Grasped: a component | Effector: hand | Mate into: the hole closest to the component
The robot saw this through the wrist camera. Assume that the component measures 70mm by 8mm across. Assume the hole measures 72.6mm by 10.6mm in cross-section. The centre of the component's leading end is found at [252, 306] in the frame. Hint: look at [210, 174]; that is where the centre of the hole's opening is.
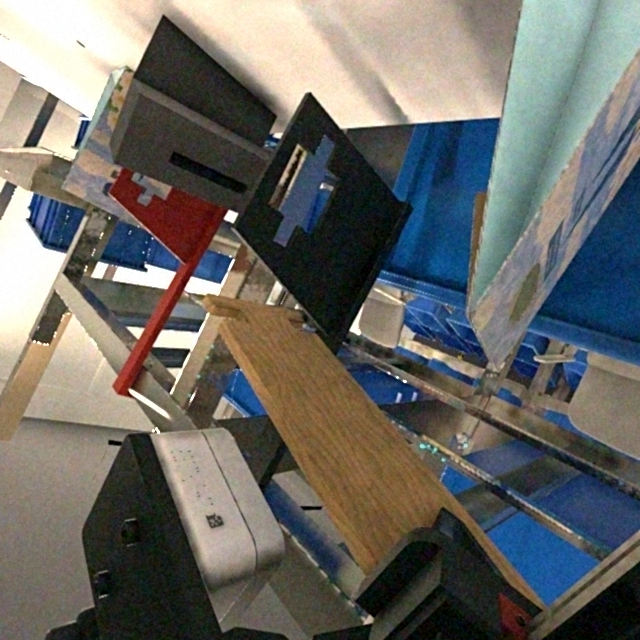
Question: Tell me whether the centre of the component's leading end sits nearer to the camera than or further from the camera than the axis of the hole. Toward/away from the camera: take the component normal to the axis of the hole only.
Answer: further
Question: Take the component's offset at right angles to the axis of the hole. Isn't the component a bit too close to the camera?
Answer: No
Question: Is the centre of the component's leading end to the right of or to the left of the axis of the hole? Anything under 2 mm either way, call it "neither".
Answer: left
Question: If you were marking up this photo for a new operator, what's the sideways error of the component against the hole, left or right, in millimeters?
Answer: Left, 18.6 mm
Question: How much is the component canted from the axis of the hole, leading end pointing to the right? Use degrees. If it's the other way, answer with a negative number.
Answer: -7
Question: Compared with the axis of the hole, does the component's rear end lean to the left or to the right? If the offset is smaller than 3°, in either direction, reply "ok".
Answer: right
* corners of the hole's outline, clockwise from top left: [173, 150], [248, 185], [243, 195], [168, 162]
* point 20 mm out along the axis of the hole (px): [216, 184]
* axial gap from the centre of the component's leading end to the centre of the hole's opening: 165.5 mm
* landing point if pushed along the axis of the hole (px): [195, 191]
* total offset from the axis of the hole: 20.1 mm
